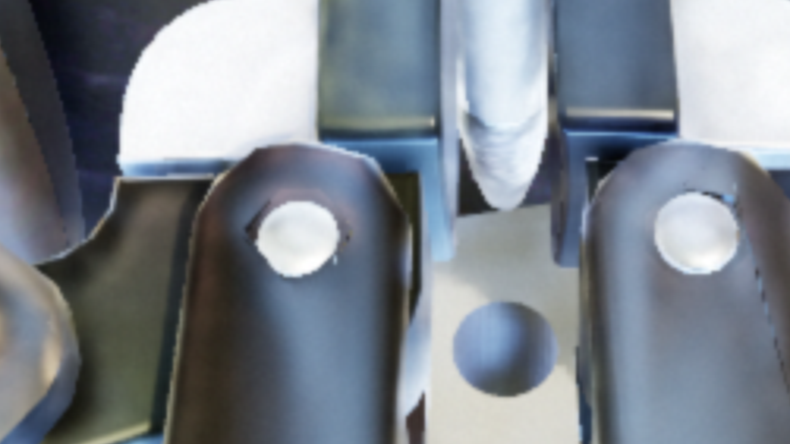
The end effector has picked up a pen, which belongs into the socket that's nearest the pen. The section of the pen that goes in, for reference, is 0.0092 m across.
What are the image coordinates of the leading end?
(504, 191)
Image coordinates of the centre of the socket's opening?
(504, 348)
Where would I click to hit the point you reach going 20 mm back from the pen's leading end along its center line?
(502, 88)
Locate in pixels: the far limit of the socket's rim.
(504, 300)
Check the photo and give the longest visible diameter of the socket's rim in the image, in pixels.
106 px
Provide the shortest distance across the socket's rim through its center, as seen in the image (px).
95 px
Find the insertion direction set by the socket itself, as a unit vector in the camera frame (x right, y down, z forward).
[0.02, 0.61, 0.79]
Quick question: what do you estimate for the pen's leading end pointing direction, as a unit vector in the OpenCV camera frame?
[0.04, 0.55, 0.83]
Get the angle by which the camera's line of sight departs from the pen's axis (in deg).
27°
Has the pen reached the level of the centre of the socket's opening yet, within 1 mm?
No
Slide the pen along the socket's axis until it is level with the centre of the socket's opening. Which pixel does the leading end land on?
(503, 308)
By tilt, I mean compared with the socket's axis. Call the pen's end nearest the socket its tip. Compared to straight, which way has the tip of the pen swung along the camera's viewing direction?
Away from the camera
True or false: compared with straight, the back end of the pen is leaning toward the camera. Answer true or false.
true
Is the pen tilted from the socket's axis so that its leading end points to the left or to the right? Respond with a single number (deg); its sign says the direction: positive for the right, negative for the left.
1
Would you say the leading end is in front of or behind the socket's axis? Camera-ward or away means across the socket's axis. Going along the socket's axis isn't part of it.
Behind
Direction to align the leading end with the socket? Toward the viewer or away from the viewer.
Toward
